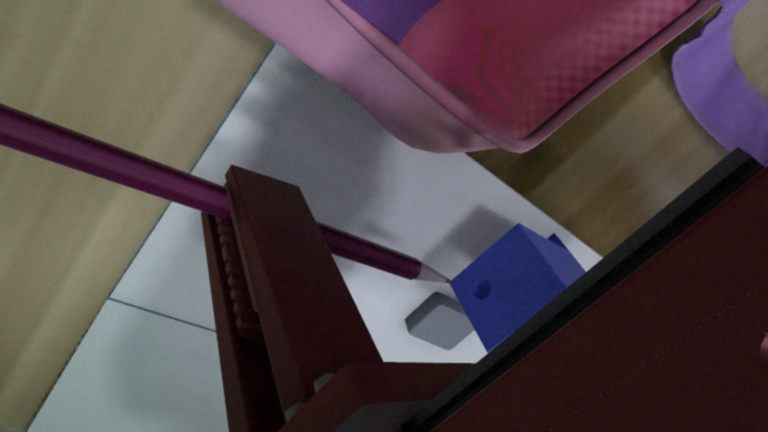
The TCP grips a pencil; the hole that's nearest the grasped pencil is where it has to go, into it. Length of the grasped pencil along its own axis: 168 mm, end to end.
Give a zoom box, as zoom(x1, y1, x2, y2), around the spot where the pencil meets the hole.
zoom(390, 240, 510, 360)
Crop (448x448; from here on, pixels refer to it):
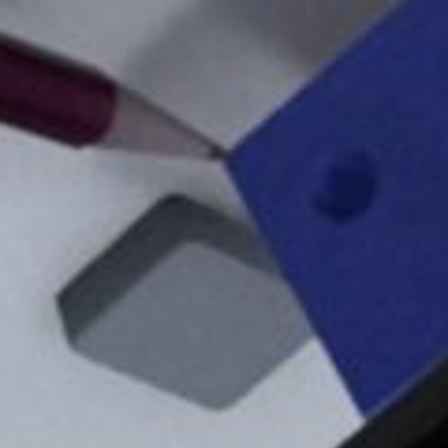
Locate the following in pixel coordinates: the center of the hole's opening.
[342, 182]
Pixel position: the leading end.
[231, 158]
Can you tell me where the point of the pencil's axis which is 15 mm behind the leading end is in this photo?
[132, 123]
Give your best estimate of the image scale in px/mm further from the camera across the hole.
7.5
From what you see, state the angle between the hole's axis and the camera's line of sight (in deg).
33°
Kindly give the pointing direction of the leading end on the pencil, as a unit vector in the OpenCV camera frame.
[0.75, 0.32, 0.58]
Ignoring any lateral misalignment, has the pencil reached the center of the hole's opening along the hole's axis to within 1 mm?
No
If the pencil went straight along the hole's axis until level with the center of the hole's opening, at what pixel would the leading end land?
[341, 193]
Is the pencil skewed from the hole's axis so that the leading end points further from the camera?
No
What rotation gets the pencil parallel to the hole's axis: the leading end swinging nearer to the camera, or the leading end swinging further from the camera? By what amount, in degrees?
Further, 7°
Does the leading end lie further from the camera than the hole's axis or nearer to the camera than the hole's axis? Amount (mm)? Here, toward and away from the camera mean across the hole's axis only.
0 mm
